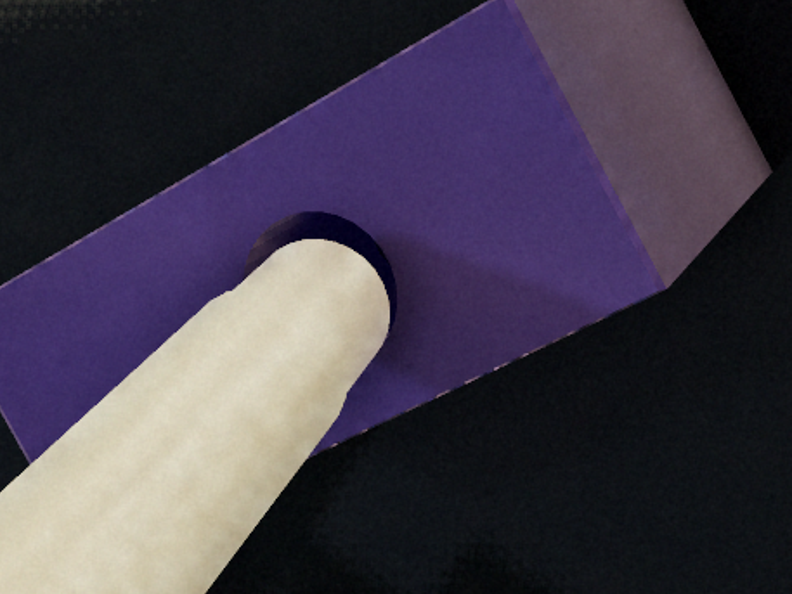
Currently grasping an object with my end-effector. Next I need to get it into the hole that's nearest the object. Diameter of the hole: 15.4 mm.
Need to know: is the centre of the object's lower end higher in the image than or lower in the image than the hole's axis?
Higher
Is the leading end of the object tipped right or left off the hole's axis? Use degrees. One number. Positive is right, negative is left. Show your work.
Leading end at (322, 305)
50 mm back along its center line: (114, 534)
If it were straight, that would be at (50, 487)
The difference has a component of 61.9 px right
At about 13.45 px/mm, that's 61.9 / 13.45 = 4.6 mm
Its rear end leans asin(4.6 / 50) = 5° that way, so its leading end points left
So: -5
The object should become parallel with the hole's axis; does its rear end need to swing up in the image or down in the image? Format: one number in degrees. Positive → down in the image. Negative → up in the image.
-3
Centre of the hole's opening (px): (318, 292)
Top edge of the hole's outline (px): (320, 211)
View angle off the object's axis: 24°
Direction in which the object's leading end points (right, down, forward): [0.32, -0.36, 0.88]
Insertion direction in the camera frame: [0.41, -0.30, 0.86]
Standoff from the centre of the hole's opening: 8.1 mm
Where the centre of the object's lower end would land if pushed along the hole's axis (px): (354, 283)
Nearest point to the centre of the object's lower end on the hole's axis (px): (285, 314)
